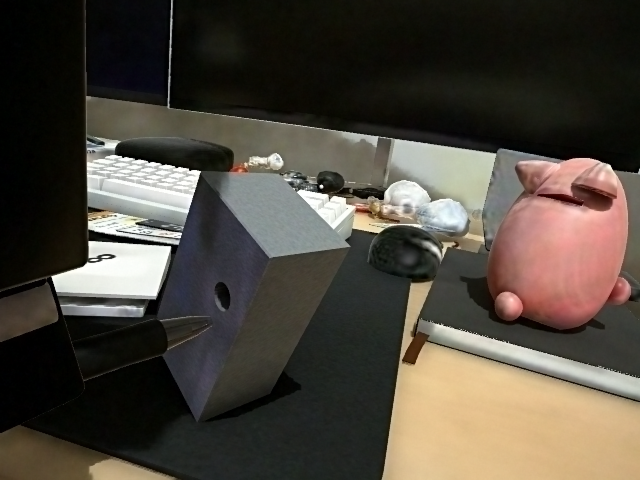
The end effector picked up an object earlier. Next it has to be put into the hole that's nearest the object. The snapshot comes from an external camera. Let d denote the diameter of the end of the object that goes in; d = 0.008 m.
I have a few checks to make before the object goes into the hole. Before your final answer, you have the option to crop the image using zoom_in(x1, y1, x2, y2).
zoom_in(90, 270, 240, 420)
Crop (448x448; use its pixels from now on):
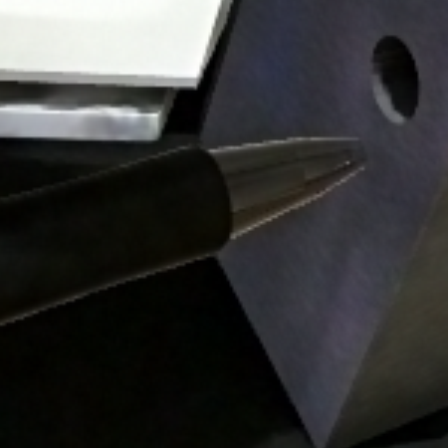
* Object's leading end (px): (358, 152)
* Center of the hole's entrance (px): (394, 79)
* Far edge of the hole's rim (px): (372, 85)
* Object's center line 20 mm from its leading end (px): (180, 205)
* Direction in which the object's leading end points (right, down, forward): [0.73, -0.14, 0.67]
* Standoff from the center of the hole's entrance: 0.0018 m
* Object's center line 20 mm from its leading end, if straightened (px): (182, 194)
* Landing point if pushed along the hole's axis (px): (372, 149)
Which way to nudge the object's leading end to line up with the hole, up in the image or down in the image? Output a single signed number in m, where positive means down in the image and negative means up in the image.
-0.0070
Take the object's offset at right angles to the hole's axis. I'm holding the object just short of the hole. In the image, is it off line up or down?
down
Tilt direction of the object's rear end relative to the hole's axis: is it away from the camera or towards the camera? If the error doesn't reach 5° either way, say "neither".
neither
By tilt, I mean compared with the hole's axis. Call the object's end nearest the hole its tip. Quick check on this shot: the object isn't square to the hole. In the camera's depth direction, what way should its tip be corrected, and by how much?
Away from the camera, 3°
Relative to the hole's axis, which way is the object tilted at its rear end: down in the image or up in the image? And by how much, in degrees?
3° down
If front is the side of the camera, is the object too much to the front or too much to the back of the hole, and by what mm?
Too much to the back, 7.3 mm.
